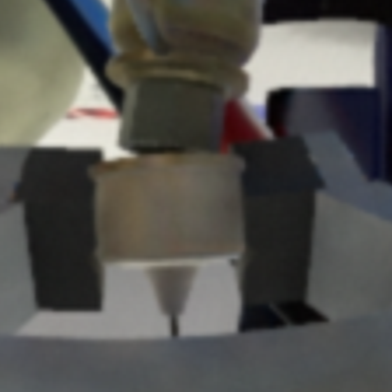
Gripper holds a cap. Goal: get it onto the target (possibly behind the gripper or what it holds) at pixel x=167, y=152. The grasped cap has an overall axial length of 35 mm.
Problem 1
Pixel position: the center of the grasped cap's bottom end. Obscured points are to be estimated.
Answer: (166, 167)
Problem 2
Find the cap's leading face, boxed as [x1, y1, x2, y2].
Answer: [88, 152, 244, 180]
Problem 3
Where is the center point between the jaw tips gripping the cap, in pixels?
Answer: (166, 182)
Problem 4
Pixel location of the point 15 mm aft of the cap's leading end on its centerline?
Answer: (171, 282)
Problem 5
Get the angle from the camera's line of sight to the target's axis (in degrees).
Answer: 80°
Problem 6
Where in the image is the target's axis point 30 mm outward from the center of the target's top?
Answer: (133, 367)
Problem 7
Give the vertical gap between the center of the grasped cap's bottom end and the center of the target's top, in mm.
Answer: 2.8 mm
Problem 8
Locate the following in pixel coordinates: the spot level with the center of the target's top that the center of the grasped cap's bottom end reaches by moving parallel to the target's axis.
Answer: (169, 147)
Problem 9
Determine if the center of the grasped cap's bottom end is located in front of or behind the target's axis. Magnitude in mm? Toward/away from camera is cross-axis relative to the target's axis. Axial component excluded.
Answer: Can't tell exactly from this view: probably between 7.0 mm in front and 5.0 mm behind. I'd look again from closer, or from another side.
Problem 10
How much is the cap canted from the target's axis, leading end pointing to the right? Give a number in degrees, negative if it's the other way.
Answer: -10
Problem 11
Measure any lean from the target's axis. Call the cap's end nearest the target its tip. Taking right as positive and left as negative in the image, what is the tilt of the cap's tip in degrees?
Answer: -10°
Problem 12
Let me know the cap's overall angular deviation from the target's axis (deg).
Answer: 10°
